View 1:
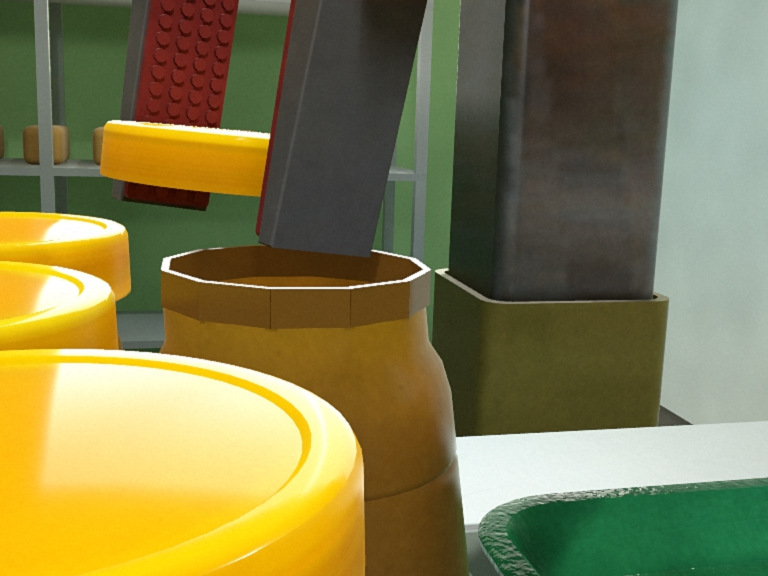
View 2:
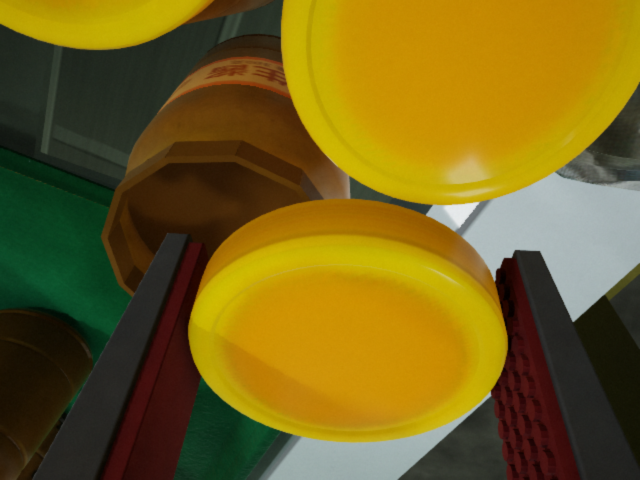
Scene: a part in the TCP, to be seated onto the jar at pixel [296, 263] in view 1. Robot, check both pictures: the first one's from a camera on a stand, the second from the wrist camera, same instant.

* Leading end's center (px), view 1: (241,184)
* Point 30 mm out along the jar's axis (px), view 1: (298,107)
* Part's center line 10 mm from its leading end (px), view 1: (244,137)
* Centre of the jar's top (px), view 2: (221,261)
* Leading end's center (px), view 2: (345,319)
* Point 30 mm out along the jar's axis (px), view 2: (184,369)
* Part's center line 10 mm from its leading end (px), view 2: (344,360)
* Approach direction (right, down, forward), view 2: [0.05, -0.58, 0.81]
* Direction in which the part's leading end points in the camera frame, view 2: [0.07, -0.63, 0.77]
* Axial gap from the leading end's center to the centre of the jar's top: 13.2 mm
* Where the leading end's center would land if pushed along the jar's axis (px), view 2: (345,277)
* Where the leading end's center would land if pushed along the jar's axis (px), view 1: (241,244)
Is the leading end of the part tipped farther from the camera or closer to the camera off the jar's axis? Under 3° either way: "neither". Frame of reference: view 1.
neither
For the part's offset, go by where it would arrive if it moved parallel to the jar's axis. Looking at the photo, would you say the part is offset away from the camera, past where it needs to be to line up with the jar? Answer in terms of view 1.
Yes
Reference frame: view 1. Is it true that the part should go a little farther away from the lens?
No
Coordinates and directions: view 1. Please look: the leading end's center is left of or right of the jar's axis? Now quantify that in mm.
11.3 mm left
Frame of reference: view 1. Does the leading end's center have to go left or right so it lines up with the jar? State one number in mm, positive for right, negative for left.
11.3
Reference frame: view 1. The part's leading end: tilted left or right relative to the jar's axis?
Left
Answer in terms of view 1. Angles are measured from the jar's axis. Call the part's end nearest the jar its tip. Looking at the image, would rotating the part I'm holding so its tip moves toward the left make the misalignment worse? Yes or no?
Yes
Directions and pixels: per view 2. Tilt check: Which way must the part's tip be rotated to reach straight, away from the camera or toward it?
The tip must be rotated 4° away from the camera.
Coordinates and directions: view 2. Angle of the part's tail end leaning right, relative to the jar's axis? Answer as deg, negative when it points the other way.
-1
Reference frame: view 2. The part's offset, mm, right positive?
27.7 mm
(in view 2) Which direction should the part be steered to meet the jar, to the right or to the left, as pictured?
It should be steered to the left.
